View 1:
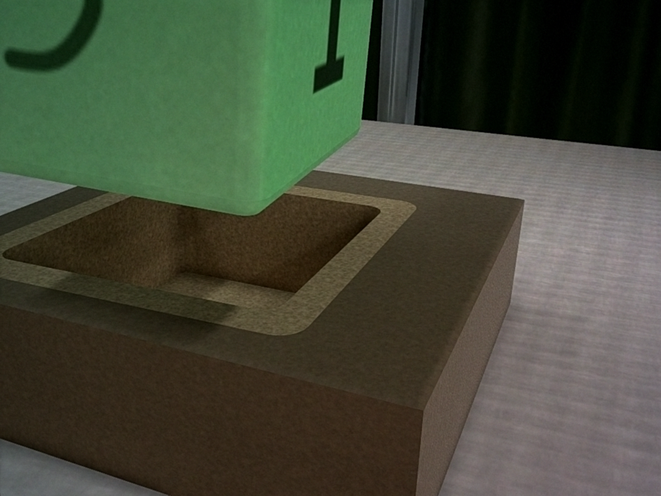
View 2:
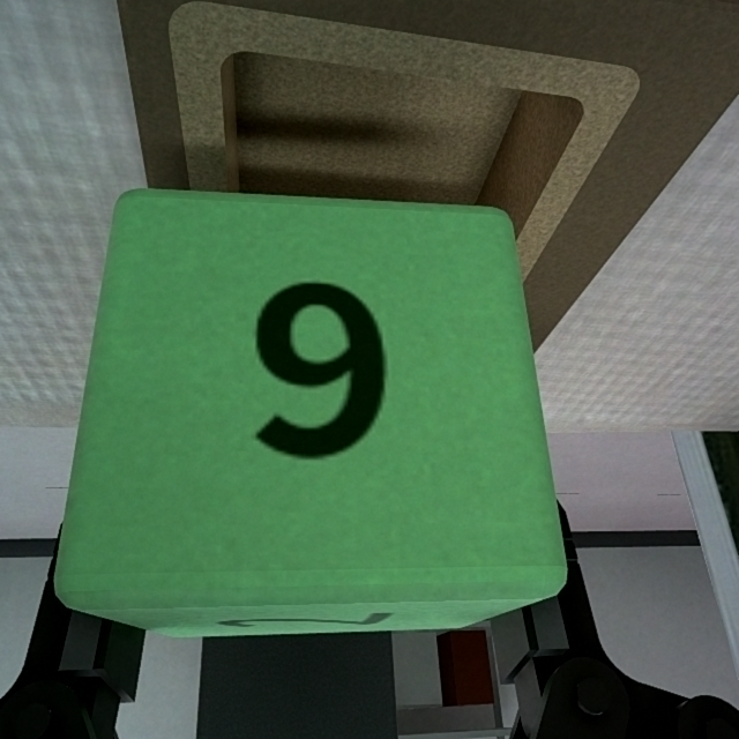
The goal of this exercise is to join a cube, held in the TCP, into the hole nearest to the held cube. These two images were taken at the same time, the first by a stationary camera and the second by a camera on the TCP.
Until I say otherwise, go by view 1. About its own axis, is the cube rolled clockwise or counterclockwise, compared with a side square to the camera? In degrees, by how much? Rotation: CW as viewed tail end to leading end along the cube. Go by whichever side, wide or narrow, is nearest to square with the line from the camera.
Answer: Clockwise, 29°

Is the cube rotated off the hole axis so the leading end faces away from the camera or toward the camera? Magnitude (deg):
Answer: Away, 2°

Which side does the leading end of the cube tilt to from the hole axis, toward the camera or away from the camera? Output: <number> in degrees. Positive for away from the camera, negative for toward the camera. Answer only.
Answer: 2

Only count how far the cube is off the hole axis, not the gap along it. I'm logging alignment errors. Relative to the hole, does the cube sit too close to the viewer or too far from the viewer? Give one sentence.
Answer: It sits too close to the viewer.

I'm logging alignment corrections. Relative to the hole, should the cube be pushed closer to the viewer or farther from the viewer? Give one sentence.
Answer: It should be pushed farther from the viewer.

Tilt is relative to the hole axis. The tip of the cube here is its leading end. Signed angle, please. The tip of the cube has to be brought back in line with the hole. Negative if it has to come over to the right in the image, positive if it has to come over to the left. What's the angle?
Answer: -3°

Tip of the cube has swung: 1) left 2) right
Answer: 1

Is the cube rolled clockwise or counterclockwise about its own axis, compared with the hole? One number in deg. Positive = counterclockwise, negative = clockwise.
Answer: 4

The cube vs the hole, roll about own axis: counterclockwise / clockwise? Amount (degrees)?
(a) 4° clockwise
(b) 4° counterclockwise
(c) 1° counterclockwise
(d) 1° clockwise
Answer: b

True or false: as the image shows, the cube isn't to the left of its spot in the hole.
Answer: False

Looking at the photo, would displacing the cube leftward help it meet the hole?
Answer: No
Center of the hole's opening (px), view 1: [210, 229]
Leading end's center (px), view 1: [178, 149]
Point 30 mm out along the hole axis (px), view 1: [206, 120]
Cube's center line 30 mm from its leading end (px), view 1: [176, 18]
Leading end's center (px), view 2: [318, 291]
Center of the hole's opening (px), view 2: [384, 203]
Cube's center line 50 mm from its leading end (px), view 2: [319, 508]
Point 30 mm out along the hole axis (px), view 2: [392, 303]
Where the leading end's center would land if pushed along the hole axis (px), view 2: [317, 203]
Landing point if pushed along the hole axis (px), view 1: [183, 251]
